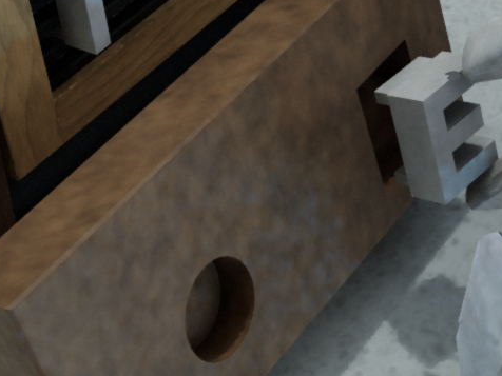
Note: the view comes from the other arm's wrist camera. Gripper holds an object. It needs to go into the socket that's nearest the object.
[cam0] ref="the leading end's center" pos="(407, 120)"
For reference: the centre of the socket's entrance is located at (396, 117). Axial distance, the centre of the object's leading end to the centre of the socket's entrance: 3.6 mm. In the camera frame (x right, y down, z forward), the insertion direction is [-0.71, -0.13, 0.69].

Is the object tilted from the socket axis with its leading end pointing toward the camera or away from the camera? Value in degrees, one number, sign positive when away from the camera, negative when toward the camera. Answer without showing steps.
7

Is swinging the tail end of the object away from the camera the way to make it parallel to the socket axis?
yes

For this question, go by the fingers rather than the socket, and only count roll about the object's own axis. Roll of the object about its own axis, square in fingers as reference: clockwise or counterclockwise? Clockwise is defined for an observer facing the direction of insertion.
clockwise

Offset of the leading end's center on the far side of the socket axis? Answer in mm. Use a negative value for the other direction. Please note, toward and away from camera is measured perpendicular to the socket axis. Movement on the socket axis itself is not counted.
-0.5

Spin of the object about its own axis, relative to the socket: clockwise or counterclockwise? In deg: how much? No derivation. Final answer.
1° clockwise

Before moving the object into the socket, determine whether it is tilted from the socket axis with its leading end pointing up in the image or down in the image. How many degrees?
6° up
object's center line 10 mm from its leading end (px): (439, 126)
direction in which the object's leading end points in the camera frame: [-0.61, -0.23, 0.76]
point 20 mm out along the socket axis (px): (466, 123)
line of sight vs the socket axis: 58°
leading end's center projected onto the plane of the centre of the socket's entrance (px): (394, 119)
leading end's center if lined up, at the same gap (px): (408, 118)
